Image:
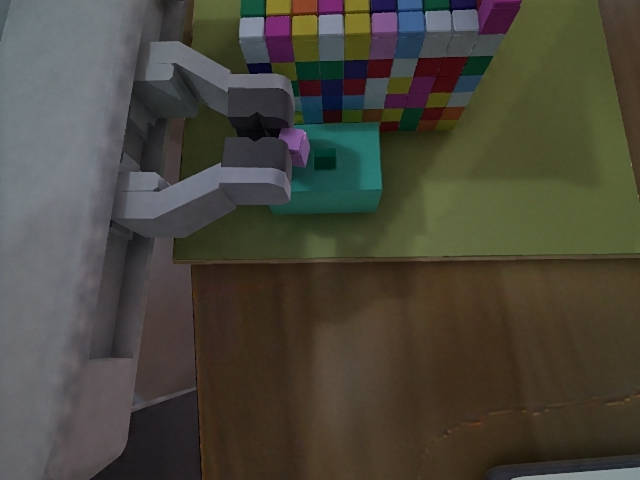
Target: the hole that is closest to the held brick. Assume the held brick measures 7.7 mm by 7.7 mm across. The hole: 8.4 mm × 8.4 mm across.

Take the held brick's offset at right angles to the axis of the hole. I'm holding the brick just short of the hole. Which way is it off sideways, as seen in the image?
Left.

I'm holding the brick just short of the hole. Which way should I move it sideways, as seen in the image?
Right.

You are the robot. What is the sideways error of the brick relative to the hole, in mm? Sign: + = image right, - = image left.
-9.4 mm

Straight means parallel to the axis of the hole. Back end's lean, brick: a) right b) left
b

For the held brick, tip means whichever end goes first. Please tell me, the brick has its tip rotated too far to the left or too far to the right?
Too far to the right.

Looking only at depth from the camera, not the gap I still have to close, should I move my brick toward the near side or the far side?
Toward the far side.

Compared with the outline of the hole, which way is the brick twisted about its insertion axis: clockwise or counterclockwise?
It's twisted clockwise.

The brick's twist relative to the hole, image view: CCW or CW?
CW

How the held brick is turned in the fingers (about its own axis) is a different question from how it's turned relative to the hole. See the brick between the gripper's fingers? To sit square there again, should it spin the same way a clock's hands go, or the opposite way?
It should spin the opposite way to a clock's hands, by 9°.
